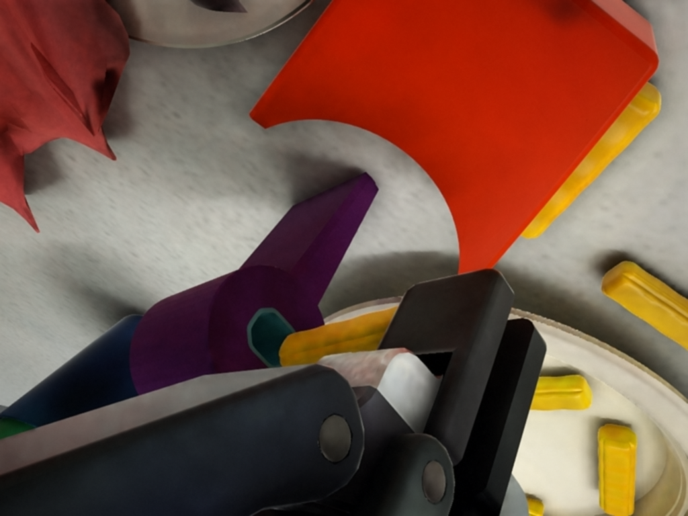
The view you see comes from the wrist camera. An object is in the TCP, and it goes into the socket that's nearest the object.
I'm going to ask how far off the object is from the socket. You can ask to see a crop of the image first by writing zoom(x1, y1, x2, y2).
zoom(190, 290, 370, 470)
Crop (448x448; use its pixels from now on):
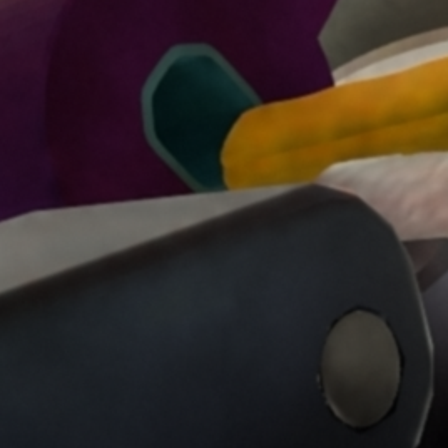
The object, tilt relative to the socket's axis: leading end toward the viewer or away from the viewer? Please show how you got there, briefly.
Leading end at (256, 175)
20 mm back along its center line: (412, 138)
If it were straight, that would be at (401, 146)
The difference has a component of 12.8 px away from the viewer
At about 7.49 px/mm, that's 12.8 / 7.49 = 1.7 mm
Its rear end leans asin(1.7 / 20) = 5° that way, so its leading end points toward the viewer
Answer: toward
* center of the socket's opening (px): (206, 120)
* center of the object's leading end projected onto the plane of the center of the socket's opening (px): (218, 182)
